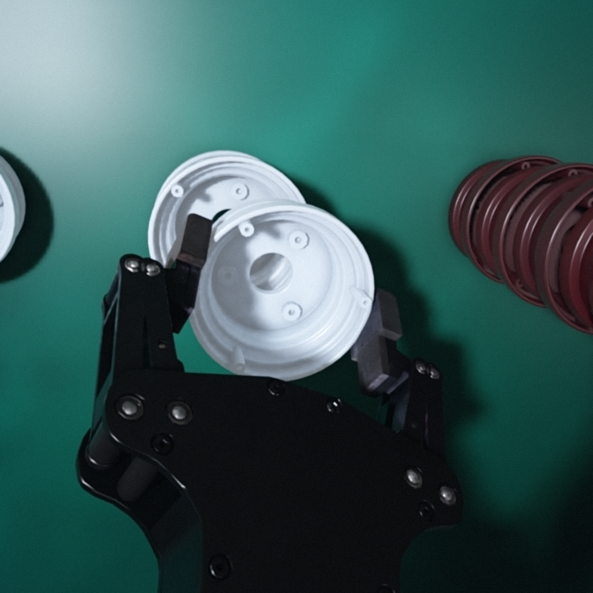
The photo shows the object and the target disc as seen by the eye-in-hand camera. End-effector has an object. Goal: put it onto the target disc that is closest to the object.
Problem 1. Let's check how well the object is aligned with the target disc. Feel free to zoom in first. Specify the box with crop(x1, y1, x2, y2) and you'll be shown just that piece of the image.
crop(120, 60, 460, 400)
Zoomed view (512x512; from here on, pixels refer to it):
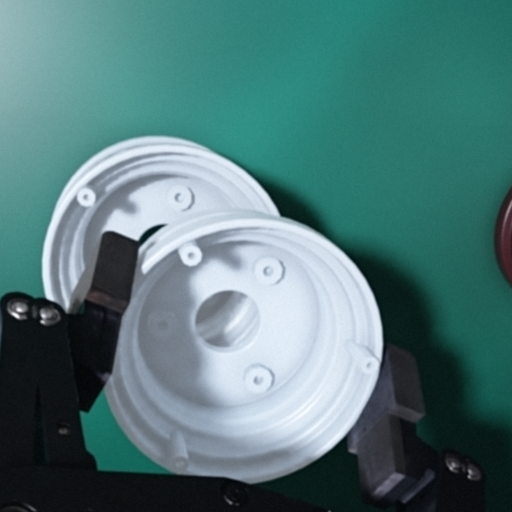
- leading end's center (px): [225, 317]
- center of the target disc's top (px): [170, 272]
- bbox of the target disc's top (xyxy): [41, 144, 292, 389]
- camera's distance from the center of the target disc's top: 20.5 cm
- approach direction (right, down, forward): [-0.17, -0.31, 0.94]
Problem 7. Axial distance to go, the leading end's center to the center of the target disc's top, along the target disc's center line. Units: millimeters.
Hard to tell from nearly end-on: about 0 to 13 mm. A look from the side would settle it.
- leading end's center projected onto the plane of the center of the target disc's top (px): [222, 309]
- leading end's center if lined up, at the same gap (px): [172, 279]
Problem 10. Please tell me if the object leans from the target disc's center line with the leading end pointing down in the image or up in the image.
up
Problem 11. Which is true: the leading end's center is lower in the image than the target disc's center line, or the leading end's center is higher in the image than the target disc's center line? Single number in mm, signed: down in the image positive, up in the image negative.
9.6
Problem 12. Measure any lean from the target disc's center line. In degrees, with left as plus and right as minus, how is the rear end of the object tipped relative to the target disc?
-2°
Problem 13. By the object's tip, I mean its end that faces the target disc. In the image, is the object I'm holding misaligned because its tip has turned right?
No
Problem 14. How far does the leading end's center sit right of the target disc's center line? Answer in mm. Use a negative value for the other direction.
12.4
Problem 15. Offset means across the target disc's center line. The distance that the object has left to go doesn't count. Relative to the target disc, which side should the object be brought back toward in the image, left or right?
Left
